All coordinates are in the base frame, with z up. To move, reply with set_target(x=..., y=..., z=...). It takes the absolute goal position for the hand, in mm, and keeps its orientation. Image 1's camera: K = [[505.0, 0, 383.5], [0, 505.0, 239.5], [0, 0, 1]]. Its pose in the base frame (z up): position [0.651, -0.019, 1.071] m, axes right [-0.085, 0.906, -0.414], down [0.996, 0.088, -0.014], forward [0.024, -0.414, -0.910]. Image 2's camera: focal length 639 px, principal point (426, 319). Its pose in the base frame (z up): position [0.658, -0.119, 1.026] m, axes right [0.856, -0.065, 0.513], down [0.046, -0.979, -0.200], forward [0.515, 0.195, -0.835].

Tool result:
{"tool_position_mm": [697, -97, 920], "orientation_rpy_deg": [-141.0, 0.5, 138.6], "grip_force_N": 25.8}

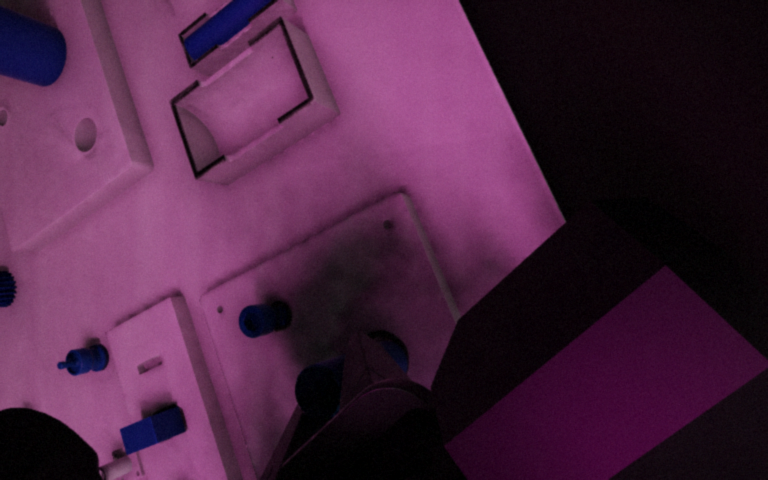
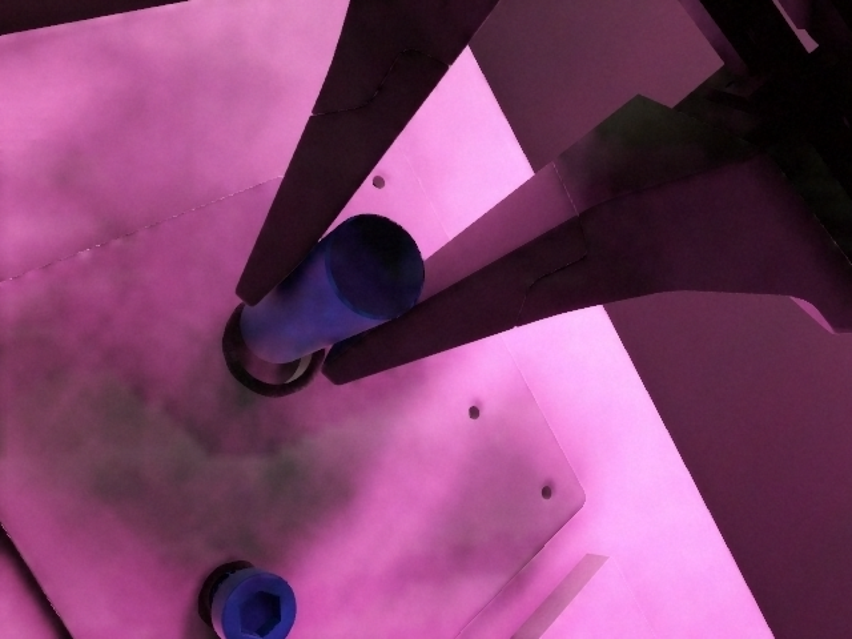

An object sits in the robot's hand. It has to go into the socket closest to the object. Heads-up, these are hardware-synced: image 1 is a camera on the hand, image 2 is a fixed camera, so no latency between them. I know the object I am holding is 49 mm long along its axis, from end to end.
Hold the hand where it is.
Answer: set_target(x=697, y=-97, z=920)
